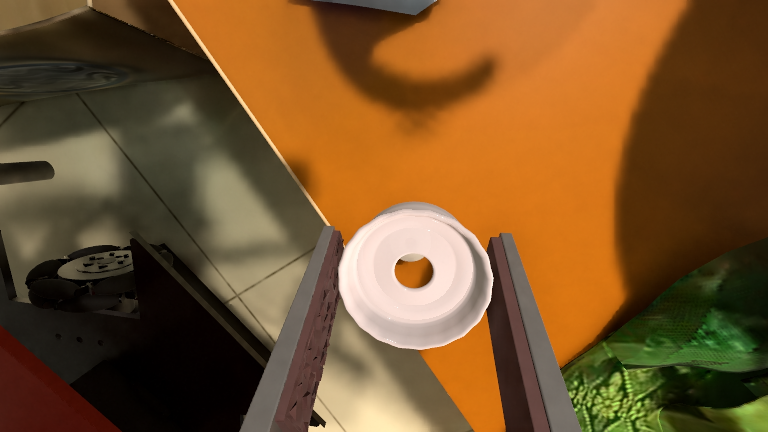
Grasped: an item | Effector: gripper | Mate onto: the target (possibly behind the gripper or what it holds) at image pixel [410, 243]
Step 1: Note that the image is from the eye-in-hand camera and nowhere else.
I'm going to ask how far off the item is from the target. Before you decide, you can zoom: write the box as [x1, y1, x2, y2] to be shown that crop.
[330, 170, 520, 360]
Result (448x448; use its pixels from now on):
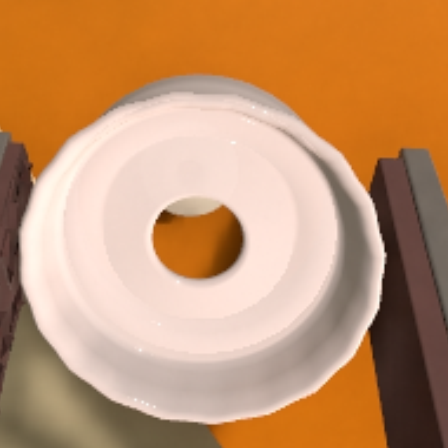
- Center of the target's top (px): (189, 172)
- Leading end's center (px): (198, 200)
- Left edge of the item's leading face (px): (70, 196)
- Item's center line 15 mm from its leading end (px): (196, 242)
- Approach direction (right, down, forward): [0.10, -0.25, 0.96]
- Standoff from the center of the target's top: 0.78 cm
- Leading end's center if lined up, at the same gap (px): (188, 189)
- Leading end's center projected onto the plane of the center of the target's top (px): (198, 183)
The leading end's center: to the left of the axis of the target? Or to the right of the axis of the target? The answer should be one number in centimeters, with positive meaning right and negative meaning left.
+0.16
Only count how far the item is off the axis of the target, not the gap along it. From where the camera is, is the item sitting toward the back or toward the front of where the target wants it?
back
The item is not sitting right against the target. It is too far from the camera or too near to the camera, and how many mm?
Too far from the camera, by 1.9 mm.
